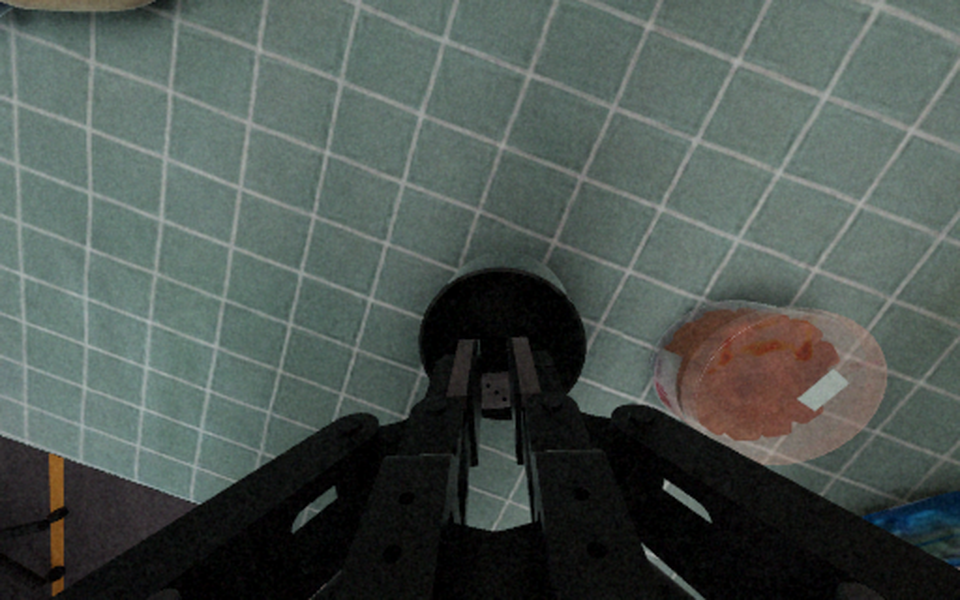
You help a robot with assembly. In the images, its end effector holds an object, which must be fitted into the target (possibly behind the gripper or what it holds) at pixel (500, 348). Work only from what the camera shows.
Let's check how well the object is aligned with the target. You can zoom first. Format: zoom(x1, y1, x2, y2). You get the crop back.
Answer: zoom(320, 200, 580, 460)
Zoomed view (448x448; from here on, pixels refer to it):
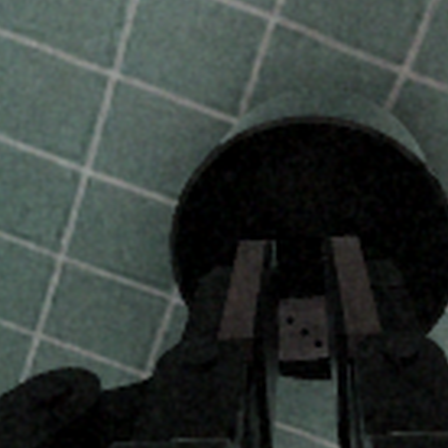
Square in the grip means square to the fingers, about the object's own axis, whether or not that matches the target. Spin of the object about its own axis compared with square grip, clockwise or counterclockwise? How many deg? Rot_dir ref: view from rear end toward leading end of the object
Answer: counterclockwise, 4°
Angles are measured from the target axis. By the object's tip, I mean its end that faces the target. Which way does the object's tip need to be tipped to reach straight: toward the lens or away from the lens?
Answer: Toward the lens, by 24°.
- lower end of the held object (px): (304, 324)
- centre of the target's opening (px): (312, 256)
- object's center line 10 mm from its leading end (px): (304, 330)
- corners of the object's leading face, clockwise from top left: (274, 300), (326, 294), (333, 347), (281, 353)
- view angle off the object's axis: 8°
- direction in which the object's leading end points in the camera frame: [0.04, 0.09, 0.99]
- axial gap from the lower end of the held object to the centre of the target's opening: 33.7 mm
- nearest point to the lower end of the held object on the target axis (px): (304, 324)
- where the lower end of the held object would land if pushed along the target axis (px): (311, 256)
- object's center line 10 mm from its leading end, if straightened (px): (301, 350)
